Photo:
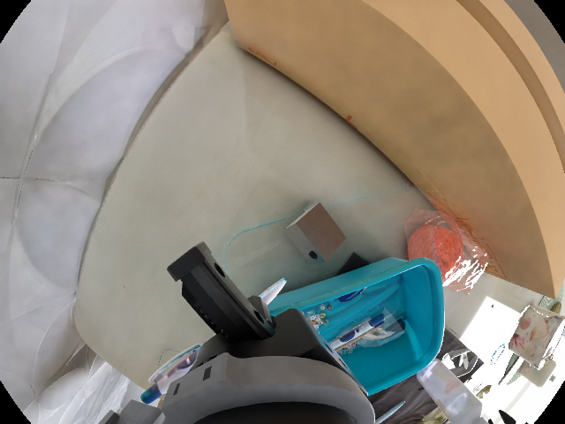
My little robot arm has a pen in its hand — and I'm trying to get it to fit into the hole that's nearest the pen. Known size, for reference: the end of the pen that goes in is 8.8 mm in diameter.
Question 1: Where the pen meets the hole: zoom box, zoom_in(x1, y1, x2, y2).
zoom_in(220, 220, 320, 320)
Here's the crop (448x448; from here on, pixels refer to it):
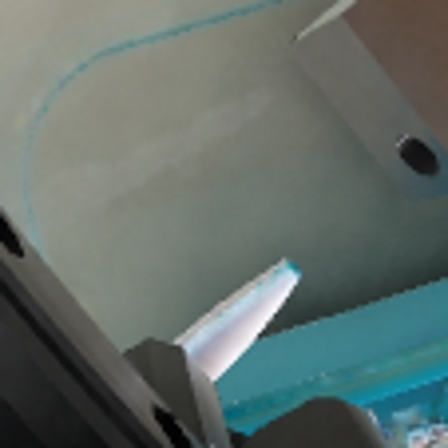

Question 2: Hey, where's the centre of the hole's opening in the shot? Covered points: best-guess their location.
(417, 155)

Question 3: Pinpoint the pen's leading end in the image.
(294, 266)

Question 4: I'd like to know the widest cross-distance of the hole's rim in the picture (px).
54

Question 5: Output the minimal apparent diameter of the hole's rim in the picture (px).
27

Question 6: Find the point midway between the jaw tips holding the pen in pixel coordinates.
(147, 394)

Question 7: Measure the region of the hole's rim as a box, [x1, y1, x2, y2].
[396, 134, 439, 176]

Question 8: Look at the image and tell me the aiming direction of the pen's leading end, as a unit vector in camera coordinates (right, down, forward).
[0.68, -0.54, 0.50]

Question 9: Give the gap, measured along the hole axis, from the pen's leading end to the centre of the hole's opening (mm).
33.5

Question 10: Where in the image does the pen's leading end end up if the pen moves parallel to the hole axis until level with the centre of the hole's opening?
(417, 143)
